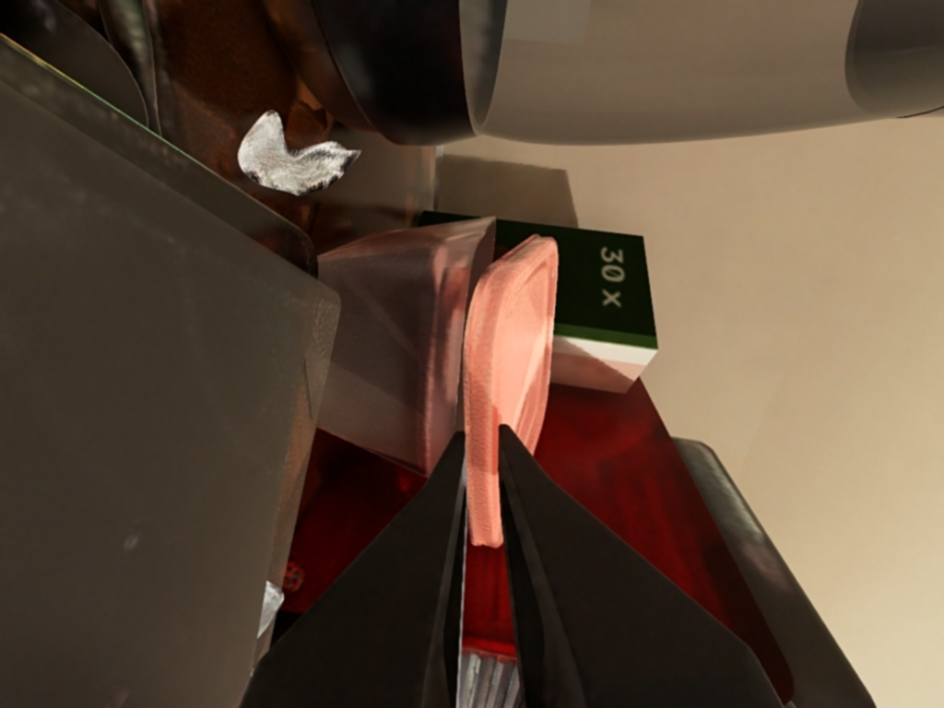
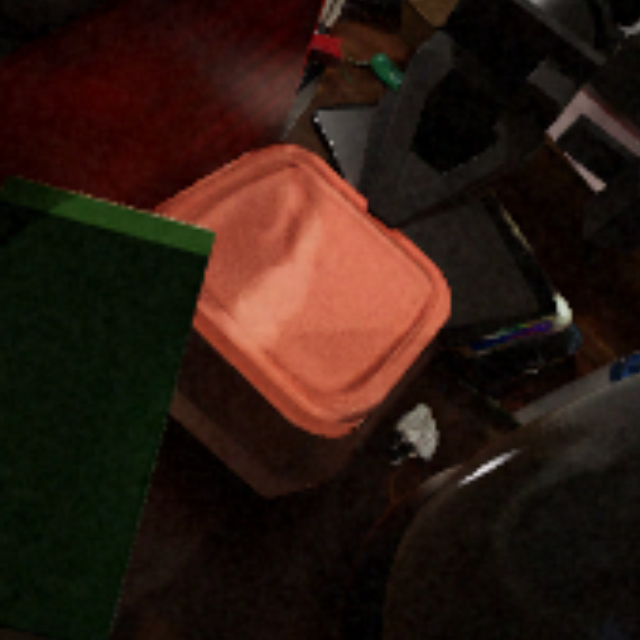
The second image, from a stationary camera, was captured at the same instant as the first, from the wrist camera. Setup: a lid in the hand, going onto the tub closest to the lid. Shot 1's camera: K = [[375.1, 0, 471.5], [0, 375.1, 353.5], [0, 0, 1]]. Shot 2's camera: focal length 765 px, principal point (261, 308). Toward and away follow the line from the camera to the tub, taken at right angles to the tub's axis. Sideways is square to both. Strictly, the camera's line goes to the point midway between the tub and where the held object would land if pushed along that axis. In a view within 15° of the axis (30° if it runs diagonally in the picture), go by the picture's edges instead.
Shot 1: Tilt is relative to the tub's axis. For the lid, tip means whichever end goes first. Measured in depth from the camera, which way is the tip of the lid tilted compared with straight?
Away from the camera

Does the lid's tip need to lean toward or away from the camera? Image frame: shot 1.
It needs to lean toward the camera.

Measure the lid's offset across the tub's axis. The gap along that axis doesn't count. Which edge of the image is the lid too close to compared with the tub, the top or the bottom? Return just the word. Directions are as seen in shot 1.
bottom

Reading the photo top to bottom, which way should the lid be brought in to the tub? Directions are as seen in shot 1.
Toward the top

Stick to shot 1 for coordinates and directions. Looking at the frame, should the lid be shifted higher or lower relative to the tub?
Higher

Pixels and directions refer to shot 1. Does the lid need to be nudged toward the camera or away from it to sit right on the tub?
Away from it

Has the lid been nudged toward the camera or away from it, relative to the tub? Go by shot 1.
Toward it
